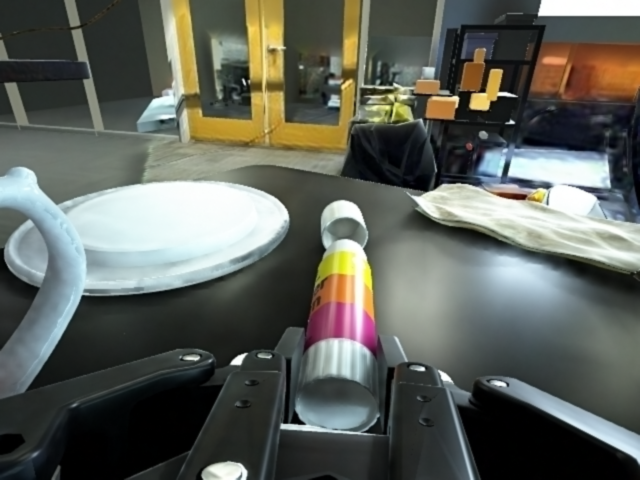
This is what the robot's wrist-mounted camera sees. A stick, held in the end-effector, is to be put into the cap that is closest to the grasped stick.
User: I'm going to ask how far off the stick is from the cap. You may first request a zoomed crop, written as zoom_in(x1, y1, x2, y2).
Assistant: zoom_in(280, 220, 460, 400)
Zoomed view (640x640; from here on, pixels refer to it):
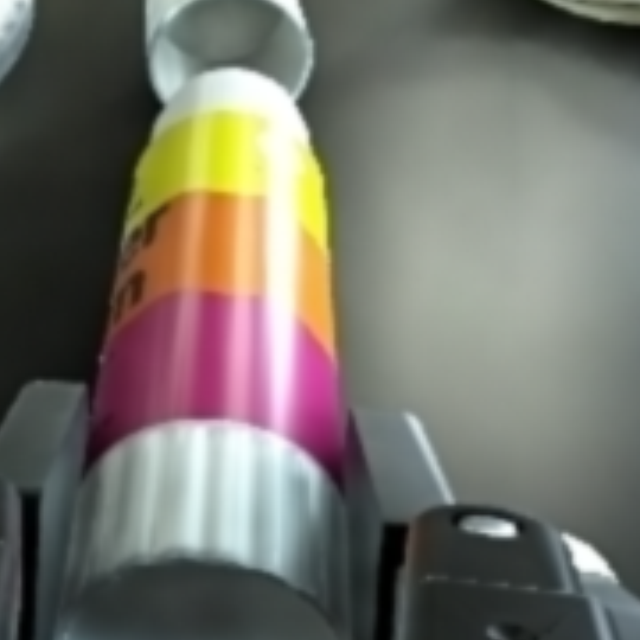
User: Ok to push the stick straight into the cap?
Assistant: No. Swing the stick's tail end 6.0 degrees right, pivoting on its leading end. Move the stick 2.0 mm right and 1.3 mm closer to the camera. Then slide it straight in.
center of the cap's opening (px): (230, 60)
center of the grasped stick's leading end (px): (230, 131)
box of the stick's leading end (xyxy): [160, 67, 302, 191]
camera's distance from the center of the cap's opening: 24.2 cm
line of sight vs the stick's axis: 28.6 degrees
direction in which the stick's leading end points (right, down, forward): [0.09, -0.44, 0.89]
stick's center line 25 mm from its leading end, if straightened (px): (244, 210)
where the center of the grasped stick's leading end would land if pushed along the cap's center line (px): (220, 68)
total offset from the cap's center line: 2.4 mm
